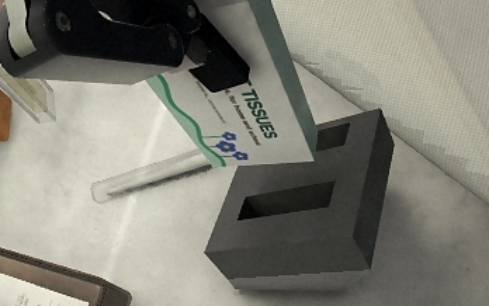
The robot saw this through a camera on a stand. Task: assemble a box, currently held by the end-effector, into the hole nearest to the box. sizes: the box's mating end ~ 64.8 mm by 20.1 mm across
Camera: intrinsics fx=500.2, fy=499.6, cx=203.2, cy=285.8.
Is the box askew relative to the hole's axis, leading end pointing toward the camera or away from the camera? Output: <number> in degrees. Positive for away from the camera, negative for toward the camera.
+22

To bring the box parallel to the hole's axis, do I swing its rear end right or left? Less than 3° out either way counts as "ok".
ok

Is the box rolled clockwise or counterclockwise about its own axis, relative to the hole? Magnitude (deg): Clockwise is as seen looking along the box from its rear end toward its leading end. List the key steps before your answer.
Across its leading end, its midline runs from (215,153) to (316,146)
Matched to the hole, that would run from (215,153) to (316,146)
So it's rolled about 0°
Answer: 0°

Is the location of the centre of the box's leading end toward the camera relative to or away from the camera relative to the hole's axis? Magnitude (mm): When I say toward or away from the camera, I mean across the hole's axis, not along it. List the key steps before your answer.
Leading end at (263,150), hole at (283,201)
Gap along the axis ≈ 36.9 mm
Pushed straight in, it lands at (289,191)
Its miss has a component of 5.9 px away from the camera
Scale that way ≈ 0.94 px/mm
Offset = 5.9 / 0.94 = 6.3 mm
Answer: 6.3 mm away

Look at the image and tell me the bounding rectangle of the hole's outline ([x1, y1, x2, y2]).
[236, 180, 335, 220]

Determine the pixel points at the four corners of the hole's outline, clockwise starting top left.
(245,196), (335,180), (328,207), (236,220)

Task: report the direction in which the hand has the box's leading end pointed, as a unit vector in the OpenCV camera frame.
[0.40, 0.28, 0.87]

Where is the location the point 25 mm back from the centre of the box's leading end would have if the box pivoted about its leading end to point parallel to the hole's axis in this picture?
(244,118)

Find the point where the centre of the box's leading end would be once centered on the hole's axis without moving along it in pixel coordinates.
(257,161)

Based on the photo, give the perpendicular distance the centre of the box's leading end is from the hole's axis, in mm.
8.9
